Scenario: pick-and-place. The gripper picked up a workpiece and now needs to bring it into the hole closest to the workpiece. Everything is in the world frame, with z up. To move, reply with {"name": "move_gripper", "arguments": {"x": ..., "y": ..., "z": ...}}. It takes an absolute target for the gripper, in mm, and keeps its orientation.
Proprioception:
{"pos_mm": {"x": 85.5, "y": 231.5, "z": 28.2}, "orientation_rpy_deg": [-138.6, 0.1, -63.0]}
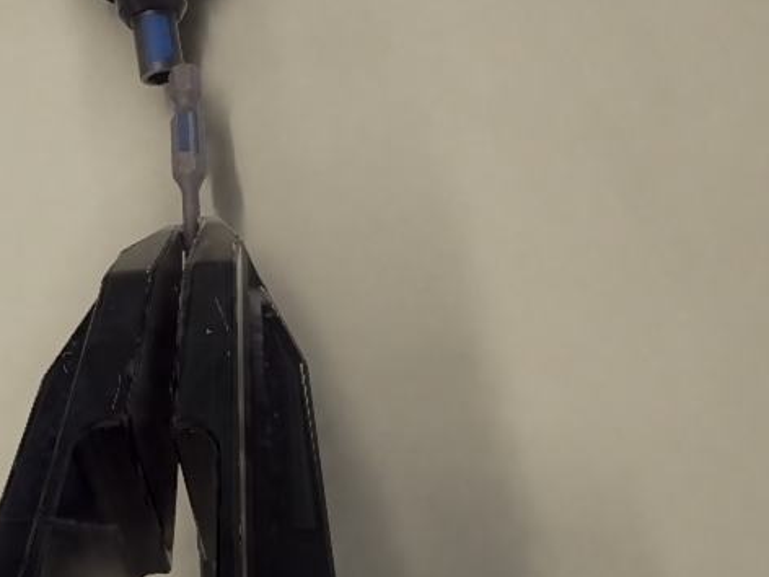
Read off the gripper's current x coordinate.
85.5 mm
